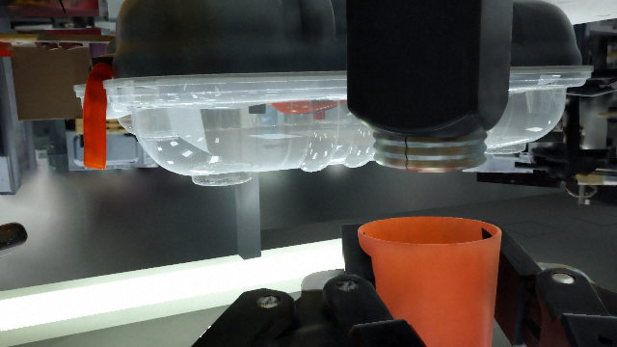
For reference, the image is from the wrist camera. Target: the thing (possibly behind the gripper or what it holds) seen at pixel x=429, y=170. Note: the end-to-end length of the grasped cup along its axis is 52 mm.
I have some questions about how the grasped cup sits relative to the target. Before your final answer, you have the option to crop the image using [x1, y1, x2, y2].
[240, 37, 550, 347]
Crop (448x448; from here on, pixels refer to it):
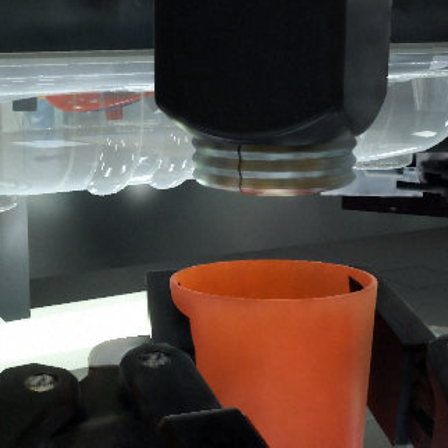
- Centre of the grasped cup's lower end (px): (270, 275)
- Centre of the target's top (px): (273, 192)
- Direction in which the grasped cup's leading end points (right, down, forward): [-0.05, -1.00, -0.08]
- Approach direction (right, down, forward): [-0.02, -0.99, -0.17]
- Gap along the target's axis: 17.1 mm
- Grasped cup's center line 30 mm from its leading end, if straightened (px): (268, 415)
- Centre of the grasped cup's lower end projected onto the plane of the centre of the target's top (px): (271, 191)

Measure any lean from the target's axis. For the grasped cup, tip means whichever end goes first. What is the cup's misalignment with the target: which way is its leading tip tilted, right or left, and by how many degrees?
Left, 3 degrees

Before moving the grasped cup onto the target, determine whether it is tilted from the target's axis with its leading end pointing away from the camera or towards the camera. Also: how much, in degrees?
Away, 4 degrees
